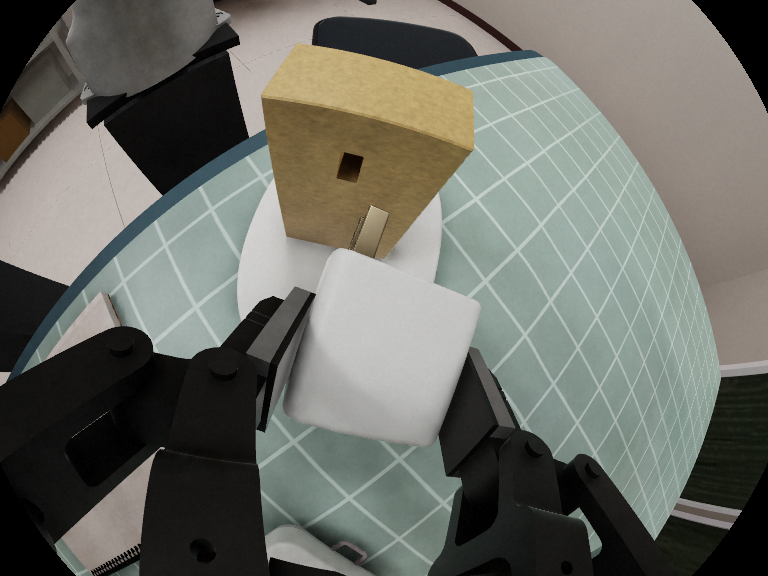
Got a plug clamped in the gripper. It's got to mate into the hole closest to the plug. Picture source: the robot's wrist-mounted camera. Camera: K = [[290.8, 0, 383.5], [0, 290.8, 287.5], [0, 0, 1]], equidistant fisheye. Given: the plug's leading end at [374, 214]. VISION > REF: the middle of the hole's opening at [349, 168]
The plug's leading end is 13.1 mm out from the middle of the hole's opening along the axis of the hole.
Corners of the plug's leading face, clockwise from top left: [370, 203], [390, 212], [377, 224], [360, 217]
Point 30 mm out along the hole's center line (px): [326, 256]
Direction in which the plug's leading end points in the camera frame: [0.32, -0.94, 0.12]
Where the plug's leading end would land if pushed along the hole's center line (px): [381, 180]
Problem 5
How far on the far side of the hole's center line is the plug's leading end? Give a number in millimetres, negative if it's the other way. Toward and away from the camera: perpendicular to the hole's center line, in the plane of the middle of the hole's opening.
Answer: 2.4
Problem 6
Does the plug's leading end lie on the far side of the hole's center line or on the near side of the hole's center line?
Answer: Far side
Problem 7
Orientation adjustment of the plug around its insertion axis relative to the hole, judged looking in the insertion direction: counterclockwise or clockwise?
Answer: counterclockwise
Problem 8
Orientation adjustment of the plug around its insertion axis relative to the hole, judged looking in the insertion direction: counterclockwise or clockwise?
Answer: counterclockwise
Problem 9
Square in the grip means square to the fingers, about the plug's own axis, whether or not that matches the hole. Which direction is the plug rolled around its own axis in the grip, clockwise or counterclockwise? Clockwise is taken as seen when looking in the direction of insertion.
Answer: Clockwise
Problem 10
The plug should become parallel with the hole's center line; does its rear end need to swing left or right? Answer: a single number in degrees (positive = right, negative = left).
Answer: 8
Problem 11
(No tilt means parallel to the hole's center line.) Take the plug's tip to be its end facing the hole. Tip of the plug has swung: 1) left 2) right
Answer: 2
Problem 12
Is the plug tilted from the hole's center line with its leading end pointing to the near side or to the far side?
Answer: Near side
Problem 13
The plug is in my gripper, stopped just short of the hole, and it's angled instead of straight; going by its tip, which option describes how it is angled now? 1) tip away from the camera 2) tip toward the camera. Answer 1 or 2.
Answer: 2
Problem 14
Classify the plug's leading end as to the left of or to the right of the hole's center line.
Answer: Right
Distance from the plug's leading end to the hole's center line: 11.1 mm
